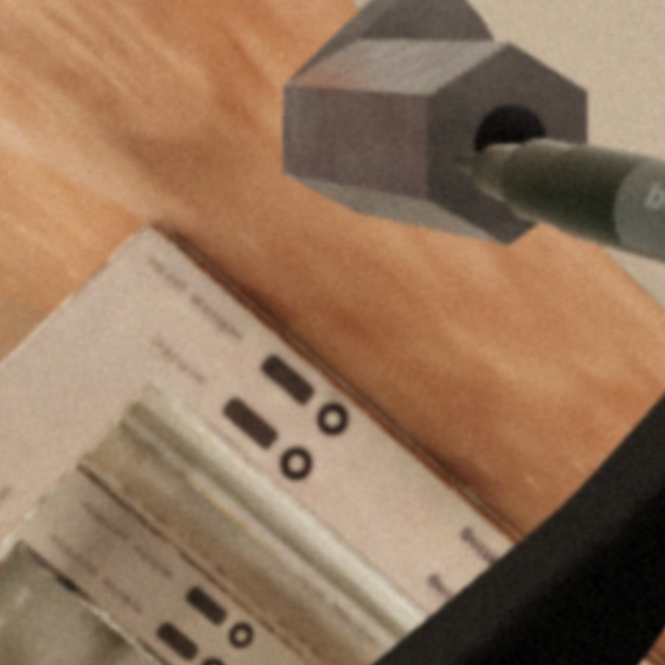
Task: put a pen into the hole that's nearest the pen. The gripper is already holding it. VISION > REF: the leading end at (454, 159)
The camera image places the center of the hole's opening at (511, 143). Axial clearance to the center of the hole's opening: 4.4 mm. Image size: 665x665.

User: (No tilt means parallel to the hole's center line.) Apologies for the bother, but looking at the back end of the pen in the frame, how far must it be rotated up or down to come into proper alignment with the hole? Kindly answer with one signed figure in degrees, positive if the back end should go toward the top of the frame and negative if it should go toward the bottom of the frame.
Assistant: +2°

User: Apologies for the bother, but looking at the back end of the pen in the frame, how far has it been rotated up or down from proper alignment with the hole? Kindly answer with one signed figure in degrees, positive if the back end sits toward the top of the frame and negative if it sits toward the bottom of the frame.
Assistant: -2°

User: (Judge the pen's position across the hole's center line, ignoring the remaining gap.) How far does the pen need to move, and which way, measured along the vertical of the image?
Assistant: 2.8 mm toward the top

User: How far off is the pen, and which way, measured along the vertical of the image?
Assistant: 2.8 mm toward the bottom

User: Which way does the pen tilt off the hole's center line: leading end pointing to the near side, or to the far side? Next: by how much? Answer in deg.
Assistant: 1° to the far side

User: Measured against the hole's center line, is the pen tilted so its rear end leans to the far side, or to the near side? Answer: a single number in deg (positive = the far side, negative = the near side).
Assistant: -1

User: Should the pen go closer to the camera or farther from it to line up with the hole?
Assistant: Farther

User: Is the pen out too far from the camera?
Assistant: No
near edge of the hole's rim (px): (474, 138)
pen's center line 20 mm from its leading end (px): (526, 176)
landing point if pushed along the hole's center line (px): (439, 157)
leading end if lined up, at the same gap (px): (526, 145)
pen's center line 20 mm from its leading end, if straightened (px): (530, 169)
